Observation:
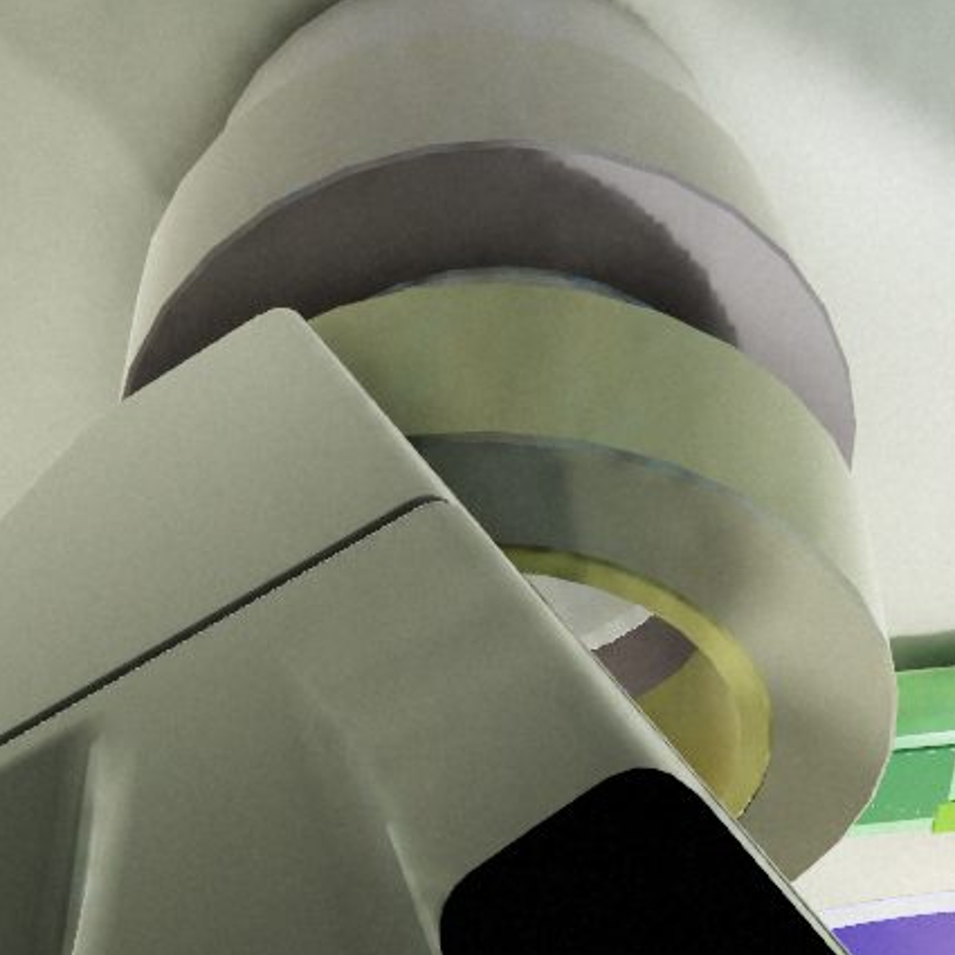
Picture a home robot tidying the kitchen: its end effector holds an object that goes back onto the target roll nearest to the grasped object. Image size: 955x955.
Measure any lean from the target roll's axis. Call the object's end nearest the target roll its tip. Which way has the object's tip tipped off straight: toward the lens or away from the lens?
Toward the lens, by 4.3°.
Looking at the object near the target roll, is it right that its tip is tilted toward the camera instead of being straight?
Yes
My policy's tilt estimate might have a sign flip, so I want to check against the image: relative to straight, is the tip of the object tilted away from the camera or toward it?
The tip is tilted toward the camera.
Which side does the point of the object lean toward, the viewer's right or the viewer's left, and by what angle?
The viewer's right, 7.8°
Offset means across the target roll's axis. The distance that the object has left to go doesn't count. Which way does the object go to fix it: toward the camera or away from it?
Toward the camera, 0.8 mm.
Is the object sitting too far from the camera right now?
Yes
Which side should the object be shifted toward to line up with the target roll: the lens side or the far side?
the lens side
